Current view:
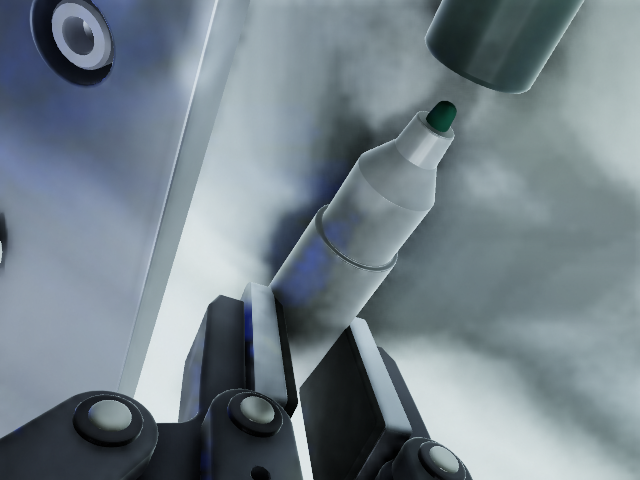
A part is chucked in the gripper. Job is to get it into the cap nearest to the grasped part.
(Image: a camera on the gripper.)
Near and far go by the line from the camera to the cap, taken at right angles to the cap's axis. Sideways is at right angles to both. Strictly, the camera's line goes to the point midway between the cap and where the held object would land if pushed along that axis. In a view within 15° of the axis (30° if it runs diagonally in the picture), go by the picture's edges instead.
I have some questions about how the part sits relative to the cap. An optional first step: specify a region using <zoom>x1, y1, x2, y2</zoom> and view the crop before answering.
<zoom>330, 40, 570, 280</zoom>
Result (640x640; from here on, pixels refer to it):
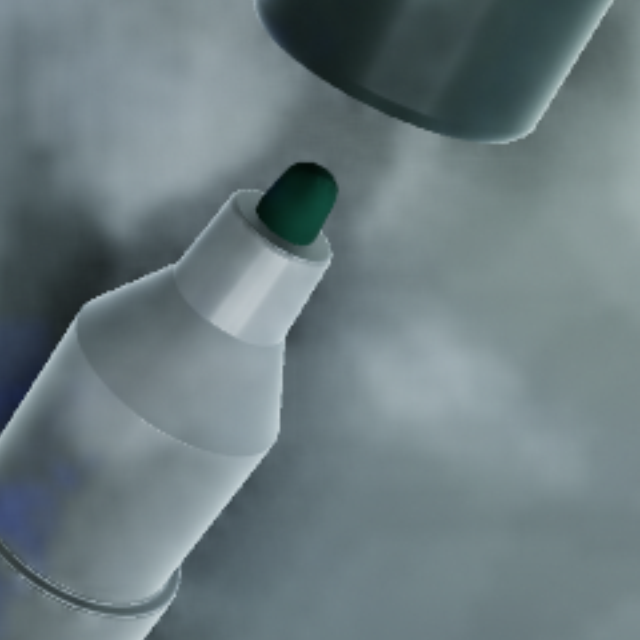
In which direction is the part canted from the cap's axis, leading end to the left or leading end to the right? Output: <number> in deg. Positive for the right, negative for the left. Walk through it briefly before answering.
Leading end at (322, 170)
30 mm back along its center line: (74, 520)
If it were straight, that would be at (121, 544)
The difference has a component of 52.8 px to the left
At about 14.5 px/mm, that's 52.8 / 14.5 = 3.6 mm
Its back end leans asin(3.6 / 30) = 7° that way, so its leading end points to the right
Final answer: 7
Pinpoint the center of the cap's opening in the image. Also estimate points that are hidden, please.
(390, 63)
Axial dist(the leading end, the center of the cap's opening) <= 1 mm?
no
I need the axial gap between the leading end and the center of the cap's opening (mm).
7.0 mm
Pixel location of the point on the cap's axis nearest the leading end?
(330, 173)
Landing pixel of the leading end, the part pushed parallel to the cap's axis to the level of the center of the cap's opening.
(381, 59)
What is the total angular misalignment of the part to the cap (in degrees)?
7°
